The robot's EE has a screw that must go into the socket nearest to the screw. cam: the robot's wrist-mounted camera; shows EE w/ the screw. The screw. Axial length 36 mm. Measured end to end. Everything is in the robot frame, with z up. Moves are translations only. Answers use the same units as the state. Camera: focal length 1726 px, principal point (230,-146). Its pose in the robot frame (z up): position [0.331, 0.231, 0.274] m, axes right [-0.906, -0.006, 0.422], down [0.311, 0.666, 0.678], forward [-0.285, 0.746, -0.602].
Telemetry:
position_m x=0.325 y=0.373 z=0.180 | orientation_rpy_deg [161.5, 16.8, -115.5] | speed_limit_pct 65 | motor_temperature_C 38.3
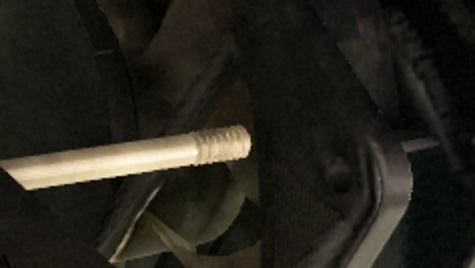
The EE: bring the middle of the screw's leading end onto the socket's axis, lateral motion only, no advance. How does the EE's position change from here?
x=0.002 y=0.005 z=0.003

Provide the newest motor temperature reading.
38.3 C
